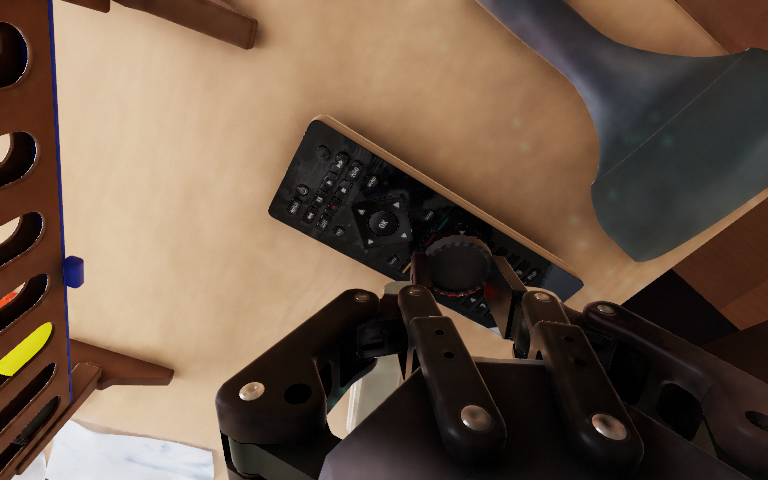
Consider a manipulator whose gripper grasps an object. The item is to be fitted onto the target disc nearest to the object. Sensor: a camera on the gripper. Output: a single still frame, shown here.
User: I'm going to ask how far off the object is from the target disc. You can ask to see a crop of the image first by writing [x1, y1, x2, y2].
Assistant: [380, 200, 520, 340]
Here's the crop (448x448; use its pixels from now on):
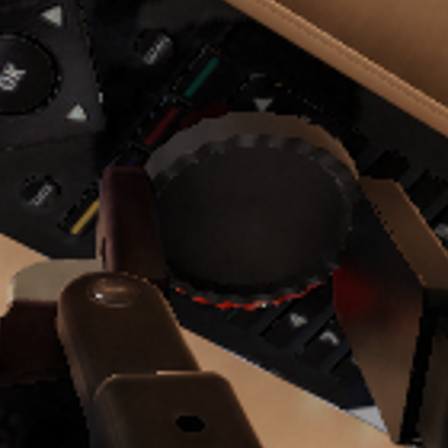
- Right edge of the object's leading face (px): x=357, y=177
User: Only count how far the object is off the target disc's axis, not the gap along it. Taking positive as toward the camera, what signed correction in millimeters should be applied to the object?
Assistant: -9.2 mm
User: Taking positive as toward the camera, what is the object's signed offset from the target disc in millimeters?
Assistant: +9.2 mm
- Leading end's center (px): x=244, y=198
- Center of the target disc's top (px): x=250, y=230
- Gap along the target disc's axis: 3.9 mm
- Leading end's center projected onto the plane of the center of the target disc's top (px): x=240, y=183
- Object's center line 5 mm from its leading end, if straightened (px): x=248, y=218
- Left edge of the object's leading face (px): x=135, y=217
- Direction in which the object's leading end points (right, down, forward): [0.05, -0.60, 0.80]
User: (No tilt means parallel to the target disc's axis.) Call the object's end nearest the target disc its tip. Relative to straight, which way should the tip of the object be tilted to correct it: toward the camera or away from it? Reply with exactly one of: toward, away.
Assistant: away
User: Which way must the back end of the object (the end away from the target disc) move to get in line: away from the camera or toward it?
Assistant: Toward it
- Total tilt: 4.9°
